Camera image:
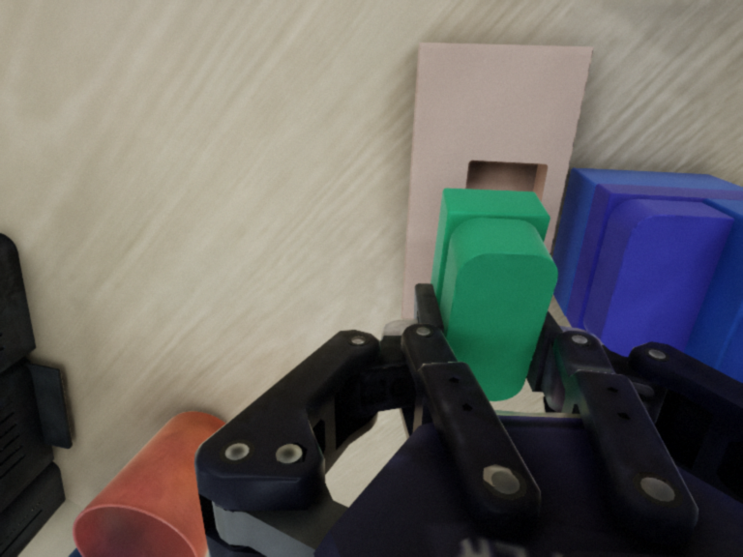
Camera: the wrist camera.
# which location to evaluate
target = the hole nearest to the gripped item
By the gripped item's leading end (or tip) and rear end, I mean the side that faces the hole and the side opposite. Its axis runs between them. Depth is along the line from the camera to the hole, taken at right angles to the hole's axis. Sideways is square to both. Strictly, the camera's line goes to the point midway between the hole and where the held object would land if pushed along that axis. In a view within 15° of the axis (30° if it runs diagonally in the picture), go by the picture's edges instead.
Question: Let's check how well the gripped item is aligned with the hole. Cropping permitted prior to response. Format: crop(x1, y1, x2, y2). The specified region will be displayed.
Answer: crop(330, 40, 640, 350)
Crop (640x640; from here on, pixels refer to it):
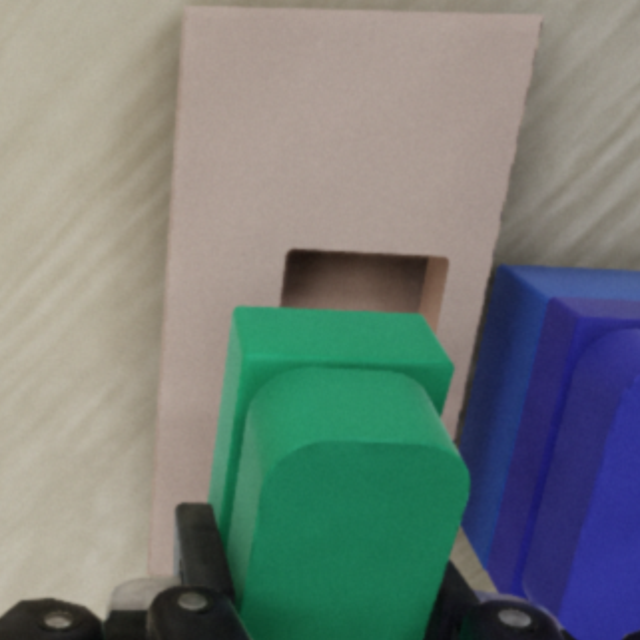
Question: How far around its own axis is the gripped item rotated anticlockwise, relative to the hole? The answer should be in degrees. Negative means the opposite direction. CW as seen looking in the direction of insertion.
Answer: -1
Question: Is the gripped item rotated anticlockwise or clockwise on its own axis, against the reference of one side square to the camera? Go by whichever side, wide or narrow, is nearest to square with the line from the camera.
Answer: clockwise
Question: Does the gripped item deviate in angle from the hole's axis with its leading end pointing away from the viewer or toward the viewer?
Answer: toward
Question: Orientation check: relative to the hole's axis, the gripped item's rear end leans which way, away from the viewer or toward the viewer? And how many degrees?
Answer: away, 11°
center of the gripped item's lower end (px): (298, 469)
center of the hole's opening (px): (344, 400)
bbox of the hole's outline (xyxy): [253, 248, 450, 536]
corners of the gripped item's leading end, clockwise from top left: (232, 304), (425, 313), (352, 603), (195, 594)
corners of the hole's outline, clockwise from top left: (286, 248), (450, 256), (397, 536), (253, 524)
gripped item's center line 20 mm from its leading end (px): (315, 535)
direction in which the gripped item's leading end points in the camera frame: [0.05, -0.57, 0.82]
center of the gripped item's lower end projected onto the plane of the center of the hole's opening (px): (284, 398)
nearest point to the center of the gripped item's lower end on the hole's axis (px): (371, 472)
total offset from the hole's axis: 13 mm
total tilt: 11°
